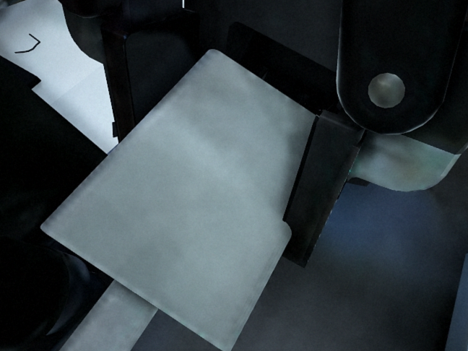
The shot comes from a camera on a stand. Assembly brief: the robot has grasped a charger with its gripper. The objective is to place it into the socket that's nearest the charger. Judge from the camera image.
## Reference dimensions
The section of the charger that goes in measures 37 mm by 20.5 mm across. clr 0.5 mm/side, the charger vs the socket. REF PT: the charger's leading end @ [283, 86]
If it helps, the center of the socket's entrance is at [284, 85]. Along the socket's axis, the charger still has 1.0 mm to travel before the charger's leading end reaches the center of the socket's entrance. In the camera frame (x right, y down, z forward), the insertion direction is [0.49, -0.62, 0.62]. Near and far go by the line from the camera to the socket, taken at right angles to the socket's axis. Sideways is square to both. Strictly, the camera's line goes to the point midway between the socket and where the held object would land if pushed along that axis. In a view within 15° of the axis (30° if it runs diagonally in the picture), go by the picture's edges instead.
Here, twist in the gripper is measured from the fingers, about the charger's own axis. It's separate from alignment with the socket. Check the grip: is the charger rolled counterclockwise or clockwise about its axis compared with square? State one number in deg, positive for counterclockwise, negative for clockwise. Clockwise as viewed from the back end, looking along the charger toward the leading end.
-18
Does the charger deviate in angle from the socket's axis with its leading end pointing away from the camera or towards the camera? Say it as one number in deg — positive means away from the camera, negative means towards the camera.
-11
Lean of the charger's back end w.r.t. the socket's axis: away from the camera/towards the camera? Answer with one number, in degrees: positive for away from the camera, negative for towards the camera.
11
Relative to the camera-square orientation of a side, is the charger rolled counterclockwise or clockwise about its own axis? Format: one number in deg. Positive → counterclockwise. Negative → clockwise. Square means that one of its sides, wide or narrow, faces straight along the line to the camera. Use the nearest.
4
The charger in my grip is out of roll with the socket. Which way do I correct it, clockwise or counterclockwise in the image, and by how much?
Counterclockwise, by 10°.
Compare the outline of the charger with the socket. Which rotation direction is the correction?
Counterclockwise
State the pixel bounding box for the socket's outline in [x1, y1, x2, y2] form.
[221, 16, 367, 145]
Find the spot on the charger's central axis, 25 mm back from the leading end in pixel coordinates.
[232, 159]
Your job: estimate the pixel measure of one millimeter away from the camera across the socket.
2.9
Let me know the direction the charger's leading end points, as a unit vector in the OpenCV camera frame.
[0.49, -0.74, 0.45]
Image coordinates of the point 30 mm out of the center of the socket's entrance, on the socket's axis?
[219, 158]
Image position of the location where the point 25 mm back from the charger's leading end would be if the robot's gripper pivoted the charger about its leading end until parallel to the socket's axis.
[231, 146]
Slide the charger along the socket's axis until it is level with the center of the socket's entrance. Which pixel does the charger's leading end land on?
[285, 85]
